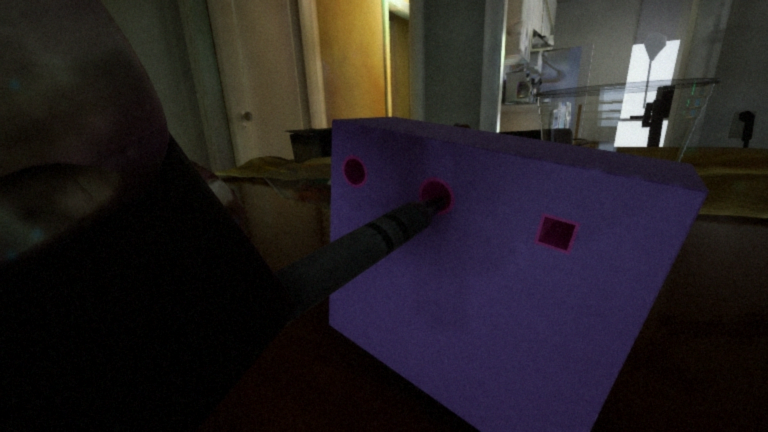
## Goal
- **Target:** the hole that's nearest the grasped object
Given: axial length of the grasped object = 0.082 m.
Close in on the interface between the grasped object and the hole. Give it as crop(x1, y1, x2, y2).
crop(340, 160, 490, 310)
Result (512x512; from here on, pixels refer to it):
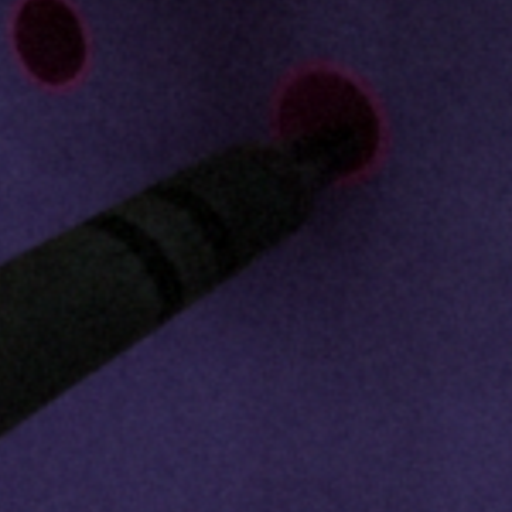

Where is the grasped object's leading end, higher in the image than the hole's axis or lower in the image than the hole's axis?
Lower

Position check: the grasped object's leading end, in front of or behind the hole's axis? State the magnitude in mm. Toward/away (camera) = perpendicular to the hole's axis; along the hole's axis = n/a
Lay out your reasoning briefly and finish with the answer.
Leading end at [349, 139], hole at [327, 126]
Gap along the axis ≈ 0.6 mm
Pushed straight in, it lands at [352, 137]
Its miss has a component of 18.6 px toward the viewer
Scale that way ≈ 10.82 px/mm
Offset = 18.6 / 10.82 = 1.7 mm
So: In front, 1.7 mm

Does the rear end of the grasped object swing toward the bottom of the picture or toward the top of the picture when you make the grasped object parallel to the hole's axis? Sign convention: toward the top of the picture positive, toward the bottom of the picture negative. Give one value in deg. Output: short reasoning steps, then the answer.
Leading end at [349, 139]
30 mm back along its center line: [99, 294]
If it were straight, that would be at [99, 254]
The difference has a component of 37.8 px toward the bottom of the picture
At about 16.98 px/mm, that's 37.8 / 16.98 = 2.2 mm
Its rear end leans asin(2.2 / 30) = 4° that way, so its leading end points toward the top of the picture
So: 4

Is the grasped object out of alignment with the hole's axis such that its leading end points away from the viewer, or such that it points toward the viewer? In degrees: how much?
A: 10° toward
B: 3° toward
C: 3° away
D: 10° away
B

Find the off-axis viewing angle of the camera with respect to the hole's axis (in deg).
32°

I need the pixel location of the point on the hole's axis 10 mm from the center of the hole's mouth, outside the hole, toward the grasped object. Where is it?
[259, 155]

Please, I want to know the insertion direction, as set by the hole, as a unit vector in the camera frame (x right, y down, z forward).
[0.62, -0.26, 0.74]
